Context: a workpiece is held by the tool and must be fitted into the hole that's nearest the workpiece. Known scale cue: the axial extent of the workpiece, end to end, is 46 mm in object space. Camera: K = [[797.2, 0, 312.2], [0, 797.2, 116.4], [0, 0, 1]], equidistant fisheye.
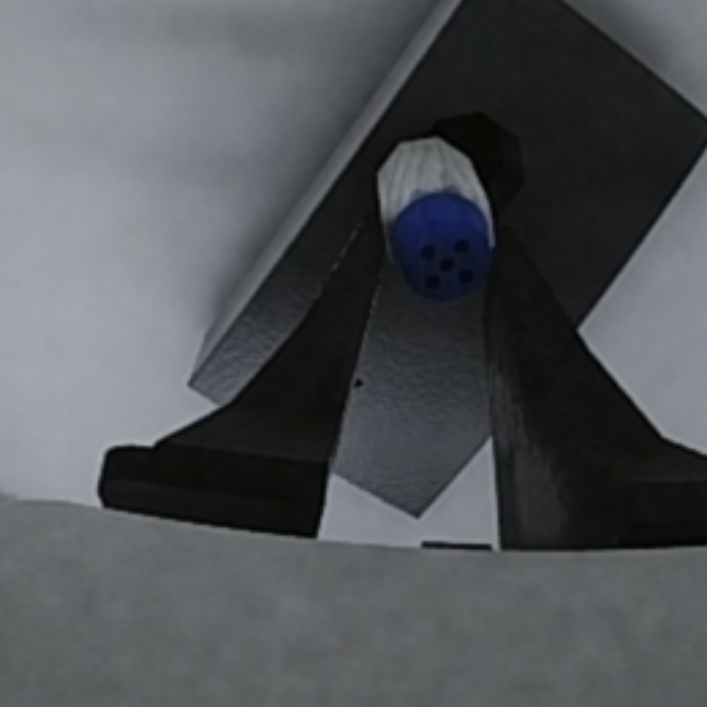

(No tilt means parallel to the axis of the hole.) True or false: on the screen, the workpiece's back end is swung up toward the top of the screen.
False
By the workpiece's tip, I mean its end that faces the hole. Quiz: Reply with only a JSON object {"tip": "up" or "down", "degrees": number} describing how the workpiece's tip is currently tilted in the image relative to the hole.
{"tip": "up", "degrees": 8}
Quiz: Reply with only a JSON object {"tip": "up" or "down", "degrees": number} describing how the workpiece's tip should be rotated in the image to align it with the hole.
{"tip": "down", "degrees": 8}
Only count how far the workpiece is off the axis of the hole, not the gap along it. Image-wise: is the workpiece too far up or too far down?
Too far down
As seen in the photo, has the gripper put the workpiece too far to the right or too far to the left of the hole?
It has put it too far to the left.
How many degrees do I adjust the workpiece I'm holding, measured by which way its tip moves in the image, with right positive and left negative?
-2°
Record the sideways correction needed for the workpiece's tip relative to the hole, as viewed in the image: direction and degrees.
Left, 2°
